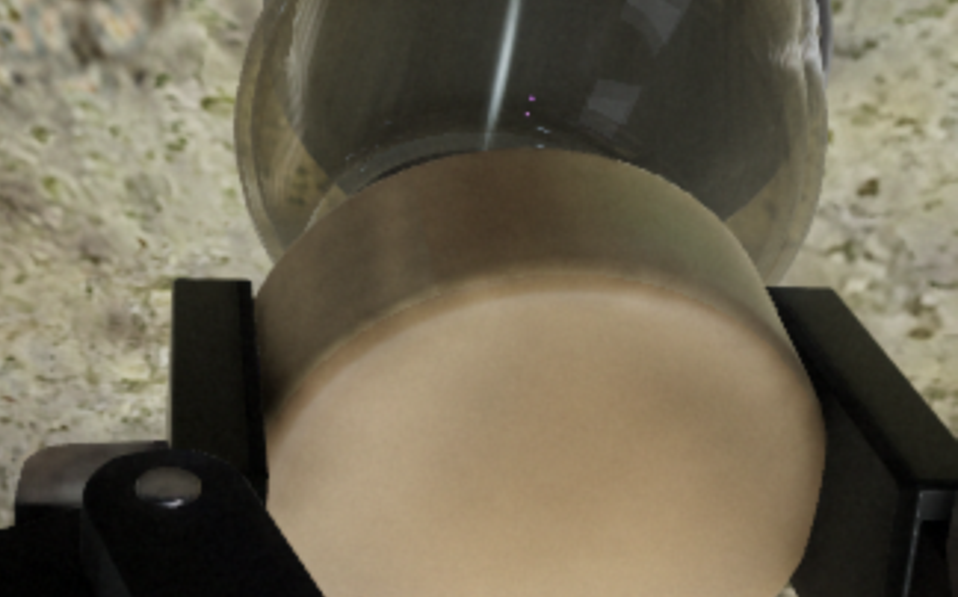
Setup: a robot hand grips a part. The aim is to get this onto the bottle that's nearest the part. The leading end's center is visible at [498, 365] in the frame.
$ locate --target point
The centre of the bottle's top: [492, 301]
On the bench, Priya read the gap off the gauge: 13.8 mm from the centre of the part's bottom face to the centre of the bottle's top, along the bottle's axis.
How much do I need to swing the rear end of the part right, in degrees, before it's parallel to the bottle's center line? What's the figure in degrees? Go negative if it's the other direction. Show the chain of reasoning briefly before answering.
Leading end at [498, 365]
20 mm back along its center line: [533, 508]
If it were straight, that would be at [474, 514]
The difference has a component of 57.1 px right
At about 11.96 px/mm, that's 57.1 / 11.96 = 4.8 mm
Its rear end leans asin(4.8 / 20) = 14° that way, so its leading end points left
So: -14
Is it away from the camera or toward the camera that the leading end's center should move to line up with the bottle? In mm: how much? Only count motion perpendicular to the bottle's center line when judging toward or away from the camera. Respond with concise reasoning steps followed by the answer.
Leading end at [498, 365], bottle at [492, 301]
Gap along the axis ≈ 13.8 mm
Pushed straight on, it lands at [511, 277]
Its miss has a component of 26.0 px toward the camera
Scale that way ≈ 7.8 px/mm
Offset = 26.0 / 7.8 = 3.3 mm
So: Away, 3.3 mm
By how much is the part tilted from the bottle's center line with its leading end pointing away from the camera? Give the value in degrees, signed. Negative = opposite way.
+4
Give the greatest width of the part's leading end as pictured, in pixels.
533 px
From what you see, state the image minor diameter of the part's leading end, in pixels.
416 px
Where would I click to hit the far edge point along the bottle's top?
[468, 449]
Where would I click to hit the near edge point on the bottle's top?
[519, 132]
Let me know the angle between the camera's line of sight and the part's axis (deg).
38°
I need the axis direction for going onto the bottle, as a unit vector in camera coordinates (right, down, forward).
[0.24, -0.54, 0.80]
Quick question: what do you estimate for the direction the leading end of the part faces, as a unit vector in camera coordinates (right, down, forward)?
[-0.01, -0.51, 0.86]
